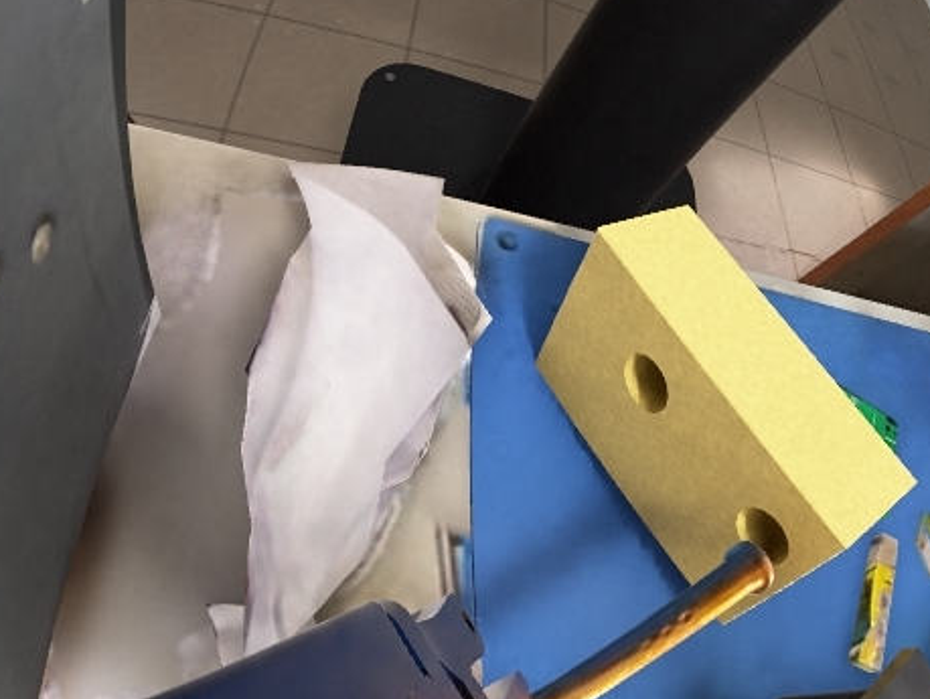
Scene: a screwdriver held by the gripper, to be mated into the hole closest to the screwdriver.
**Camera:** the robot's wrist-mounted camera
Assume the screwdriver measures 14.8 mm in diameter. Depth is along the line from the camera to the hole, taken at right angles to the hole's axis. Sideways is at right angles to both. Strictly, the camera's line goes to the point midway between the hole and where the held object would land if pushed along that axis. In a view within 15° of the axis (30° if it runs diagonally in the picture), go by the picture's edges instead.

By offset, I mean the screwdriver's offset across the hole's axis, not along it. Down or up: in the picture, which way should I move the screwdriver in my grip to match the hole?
up

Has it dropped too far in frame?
Yes

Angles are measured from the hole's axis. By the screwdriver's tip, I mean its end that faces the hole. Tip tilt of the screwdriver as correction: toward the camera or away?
As correction, the tip should be tilted 10.6° away from the camera.

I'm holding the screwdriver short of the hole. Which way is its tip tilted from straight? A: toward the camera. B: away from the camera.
A

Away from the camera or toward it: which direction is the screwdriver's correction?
Away from the camera.

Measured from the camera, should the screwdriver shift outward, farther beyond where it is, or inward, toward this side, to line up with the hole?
Outward
